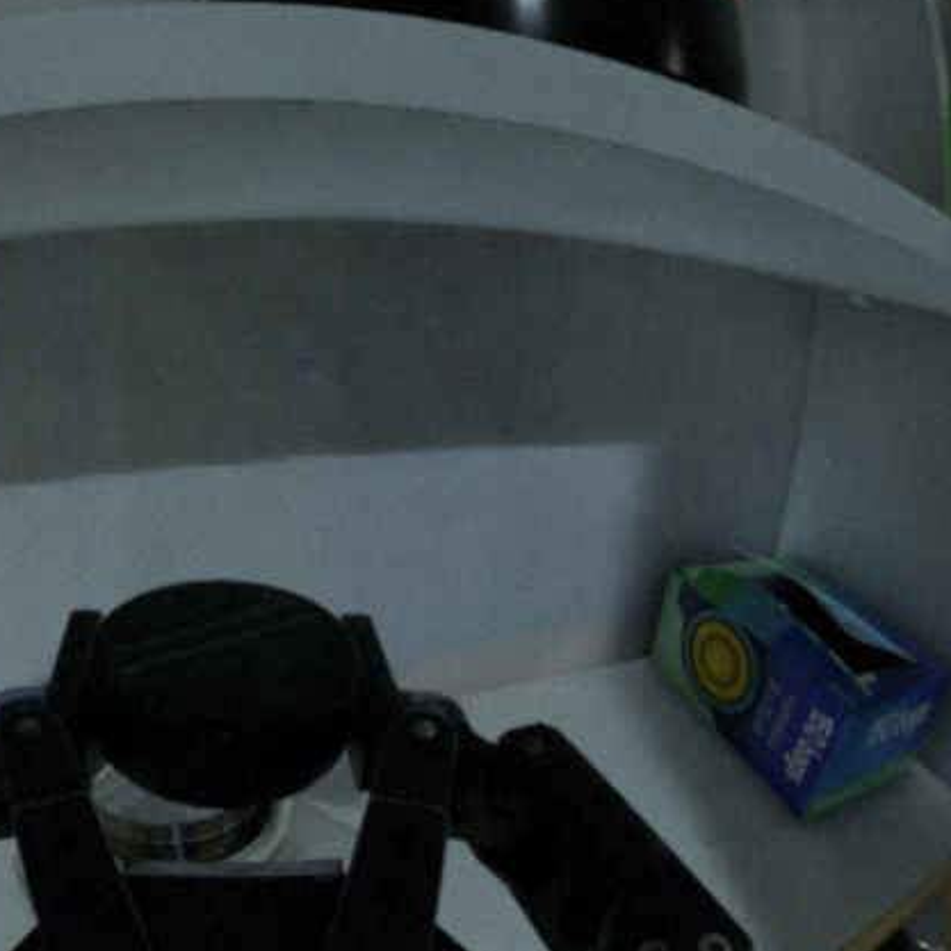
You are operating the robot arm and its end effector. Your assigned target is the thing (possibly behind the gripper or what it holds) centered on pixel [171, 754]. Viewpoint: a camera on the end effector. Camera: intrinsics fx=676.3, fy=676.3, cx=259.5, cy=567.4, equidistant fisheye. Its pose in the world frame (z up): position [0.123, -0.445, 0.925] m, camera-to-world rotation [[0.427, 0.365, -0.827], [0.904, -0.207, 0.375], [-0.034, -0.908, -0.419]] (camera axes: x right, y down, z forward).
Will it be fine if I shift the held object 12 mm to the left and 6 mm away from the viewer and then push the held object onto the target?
No. Swing the held object's top 4.4 degrees to the left and 3.4 degrees away from the viewer, pivoting on its bottom. Then make that move, and guide it straight on.
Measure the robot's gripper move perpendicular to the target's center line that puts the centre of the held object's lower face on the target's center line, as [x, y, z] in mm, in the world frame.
[-9.7, -9.7, 0.0]
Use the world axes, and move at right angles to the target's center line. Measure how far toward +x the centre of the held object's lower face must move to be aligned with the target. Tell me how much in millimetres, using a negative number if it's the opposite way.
-10
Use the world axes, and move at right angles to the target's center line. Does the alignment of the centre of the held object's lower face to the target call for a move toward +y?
No
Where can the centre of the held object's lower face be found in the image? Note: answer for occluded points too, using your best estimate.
(221,717)
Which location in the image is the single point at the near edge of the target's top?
(177,829)
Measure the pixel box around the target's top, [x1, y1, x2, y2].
[69, 694, 276, 830]
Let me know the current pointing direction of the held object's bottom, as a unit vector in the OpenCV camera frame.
[-0.05, 0.89, 0.46]
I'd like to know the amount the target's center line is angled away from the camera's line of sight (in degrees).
50.1 degrees
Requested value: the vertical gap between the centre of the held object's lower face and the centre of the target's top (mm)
14 mm
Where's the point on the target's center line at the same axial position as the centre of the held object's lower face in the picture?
(164,705)
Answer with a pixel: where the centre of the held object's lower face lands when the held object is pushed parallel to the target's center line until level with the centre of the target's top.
(225,766)
